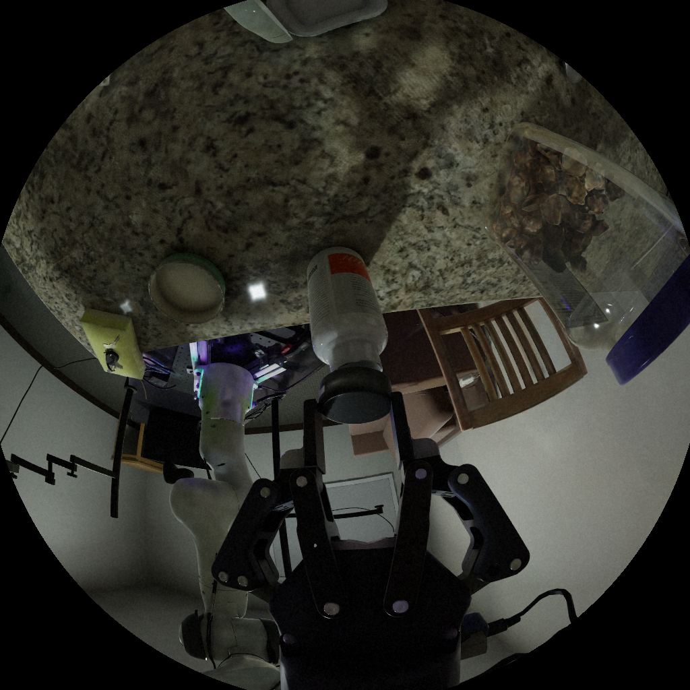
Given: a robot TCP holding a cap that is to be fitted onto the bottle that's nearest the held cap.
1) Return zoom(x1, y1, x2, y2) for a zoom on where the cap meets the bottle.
zoom(300, 330, 430, 460)
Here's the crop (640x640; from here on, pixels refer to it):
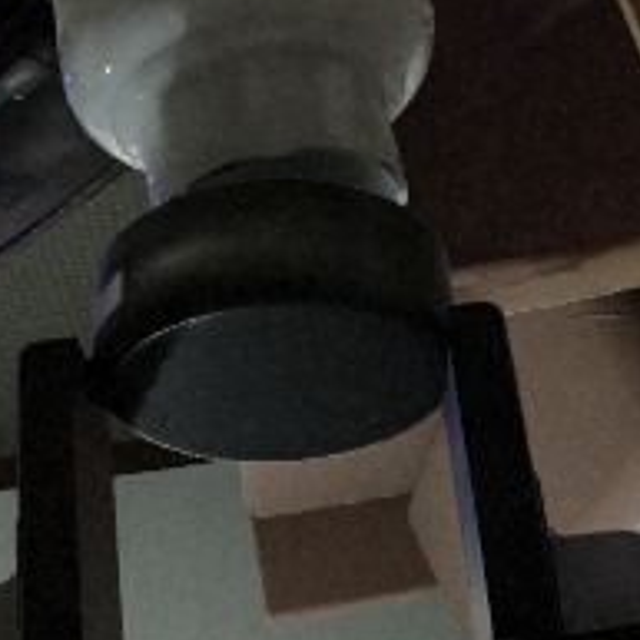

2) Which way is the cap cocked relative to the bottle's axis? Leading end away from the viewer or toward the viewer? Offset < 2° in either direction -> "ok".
away

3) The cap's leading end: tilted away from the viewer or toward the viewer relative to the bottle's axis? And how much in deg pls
away, 8°

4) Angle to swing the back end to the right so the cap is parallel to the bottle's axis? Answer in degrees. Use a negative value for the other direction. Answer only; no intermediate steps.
7

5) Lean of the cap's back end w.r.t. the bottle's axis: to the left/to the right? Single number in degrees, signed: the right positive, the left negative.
-7

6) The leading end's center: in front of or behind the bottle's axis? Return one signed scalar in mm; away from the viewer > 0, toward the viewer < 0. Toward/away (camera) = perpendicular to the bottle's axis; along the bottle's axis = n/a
-5.4

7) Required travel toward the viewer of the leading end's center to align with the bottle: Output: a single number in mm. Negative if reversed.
-5.4

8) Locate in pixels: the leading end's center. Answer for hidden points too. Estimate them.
(273, 283)

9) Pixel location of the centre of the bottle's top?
(282, 217)

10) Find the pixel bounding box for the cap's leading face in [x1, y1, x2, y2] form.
[97, 174, 447, 368]

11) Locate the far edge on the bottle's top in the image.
(291, 272)

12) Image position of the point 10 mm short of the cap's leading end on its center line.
(276, 359)

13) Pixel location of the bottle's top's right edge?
(408, 192)

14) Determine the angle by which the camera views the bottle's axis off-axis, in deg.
62°

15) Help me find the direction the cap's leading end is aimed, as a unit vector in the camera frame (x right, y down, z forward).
[-0.01, -0.73, 0.68]

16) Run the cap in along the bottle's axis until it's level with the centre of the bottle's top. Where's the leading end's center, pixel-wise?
(257, 200)

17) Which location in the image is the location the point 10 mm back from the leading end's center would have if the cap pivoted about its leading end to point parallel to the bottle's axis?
(288, 363)
